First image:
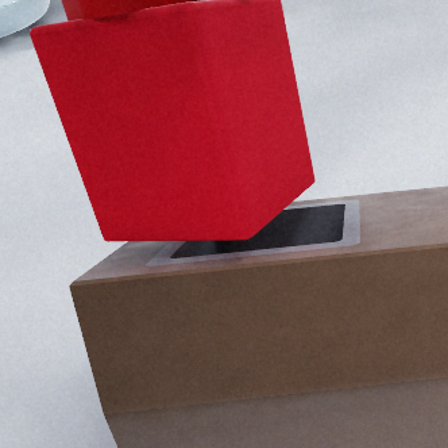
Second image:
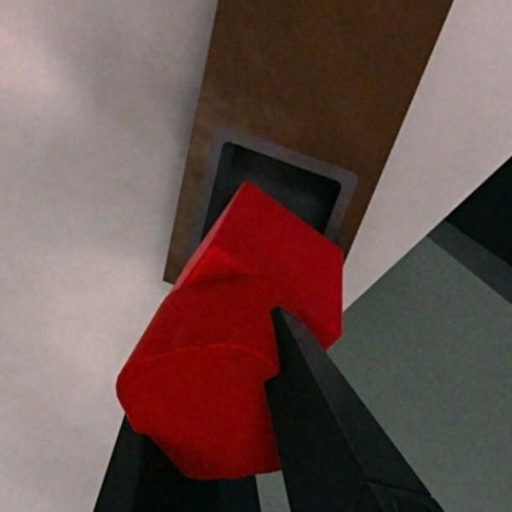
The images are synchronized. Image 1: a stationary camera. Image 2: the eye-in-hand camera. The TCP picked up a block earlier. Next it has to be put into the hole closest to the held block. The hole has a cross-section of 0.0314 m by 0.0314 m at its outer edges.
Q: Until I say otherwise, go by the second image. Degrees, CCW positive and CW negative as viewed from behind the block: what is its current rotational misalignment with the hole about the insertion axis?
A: -19°

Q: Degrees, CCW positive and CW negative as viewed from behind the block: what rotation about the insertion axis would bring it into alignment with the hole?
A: 19°

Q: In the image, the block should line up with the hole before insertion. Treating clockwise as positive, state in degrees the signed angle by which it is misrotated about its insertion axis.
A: +19°

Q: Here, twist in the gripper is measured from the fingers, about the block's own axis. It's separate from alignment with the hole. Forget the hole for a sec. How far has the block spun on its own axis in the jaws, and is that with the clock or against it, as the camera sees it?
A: 21 degrees against the clock

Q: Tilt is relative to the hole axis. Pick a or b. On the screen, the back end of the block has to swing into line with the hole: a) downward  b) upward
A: b

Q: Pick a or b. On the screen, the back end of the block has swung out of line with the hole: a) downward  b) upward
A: a

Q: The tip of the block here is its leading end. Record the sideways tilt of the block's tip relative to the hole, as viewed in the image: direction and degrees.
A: Left, 6°

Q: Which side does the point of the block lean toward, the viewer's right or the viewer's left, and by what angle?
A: The viewer's left, 6°

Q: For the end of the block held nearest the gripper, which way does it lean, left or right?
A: right

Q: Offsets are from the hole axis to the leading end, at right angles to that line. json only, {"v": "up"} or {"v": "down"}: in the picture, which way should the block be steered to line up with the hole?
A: {"v": "up"}

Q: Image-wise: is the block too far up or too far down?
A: Too far down

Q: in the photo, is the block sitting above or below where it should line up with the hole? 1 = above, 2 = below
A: 2
